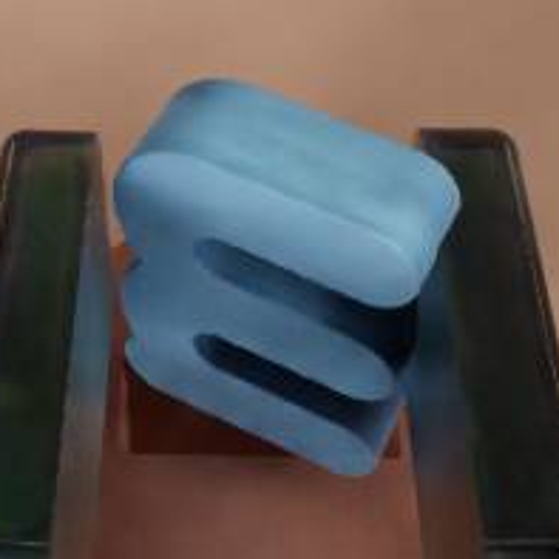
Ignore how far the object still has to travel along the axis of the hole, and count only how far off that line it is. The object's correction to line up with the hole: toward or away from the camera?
Away
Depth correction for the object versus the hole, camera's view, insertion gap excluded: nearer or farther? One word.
farther
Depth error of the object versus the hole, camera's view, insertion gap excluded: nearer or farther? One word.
nearer
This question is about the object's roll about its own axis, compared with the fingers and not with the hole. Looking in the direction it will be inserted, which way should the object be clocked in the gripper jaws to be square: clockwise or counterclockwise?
Counterclockwise
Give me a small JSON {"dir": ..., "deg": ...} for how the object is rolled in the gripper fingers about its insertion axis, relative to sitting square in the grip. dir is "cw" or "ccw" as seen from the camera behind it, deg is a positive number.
{"dir": "cw", "deg": 27}
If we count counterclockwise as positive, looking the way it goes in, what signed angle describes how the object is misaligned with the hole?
-27°
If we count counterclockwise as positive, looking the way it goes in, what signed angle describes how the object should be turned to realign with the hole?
27°
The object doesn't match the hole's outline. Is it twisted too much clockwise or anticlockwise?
clockwise
